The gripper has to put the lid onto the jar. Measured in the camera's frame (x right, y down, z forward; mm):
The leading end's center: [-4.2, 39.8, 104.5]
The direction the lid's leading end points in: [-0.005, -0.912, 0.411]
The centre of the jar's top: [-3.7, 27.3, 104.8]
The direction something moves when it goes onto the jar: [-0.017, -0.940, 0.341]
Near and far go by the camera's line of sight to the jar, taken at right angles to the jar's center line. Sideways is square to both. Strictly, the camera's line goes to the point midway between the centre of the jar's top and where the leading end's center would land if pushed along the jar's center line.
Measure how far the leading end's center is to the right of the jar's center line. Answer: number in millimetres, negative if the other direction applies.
-0.6
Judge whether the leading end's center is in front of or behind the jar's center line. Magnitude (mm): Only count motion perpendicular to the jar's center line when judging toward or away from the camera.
4.0 mm behind
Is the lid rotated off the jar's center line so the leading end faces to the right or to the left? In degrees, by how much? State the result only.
1° right
